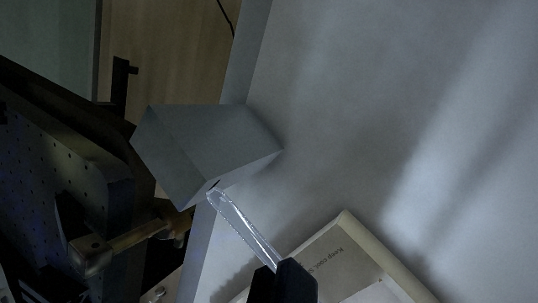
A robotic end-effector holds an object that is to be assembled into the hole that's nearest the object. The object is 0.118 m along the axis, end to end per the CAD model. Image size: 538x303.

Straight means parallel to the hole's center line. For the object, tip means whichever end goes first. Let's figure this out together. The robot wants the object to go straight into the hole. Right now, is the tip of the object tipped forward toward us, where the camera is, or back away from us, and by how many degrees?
Forward toward us, 19 degrees.

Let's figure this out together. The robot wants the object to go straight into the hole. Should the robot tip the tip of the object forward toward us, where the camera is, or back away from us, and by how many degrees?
Back away from us, 19 degrees.

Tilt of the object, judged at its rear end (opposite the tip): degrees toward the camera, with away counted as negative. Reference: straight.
-19°

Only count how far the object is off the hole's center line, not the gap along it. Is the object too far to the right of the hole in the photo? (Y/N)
N

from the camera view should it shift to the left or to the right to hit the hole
to the right

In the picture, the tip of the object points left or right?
left

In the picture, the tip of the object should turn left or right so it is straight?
right
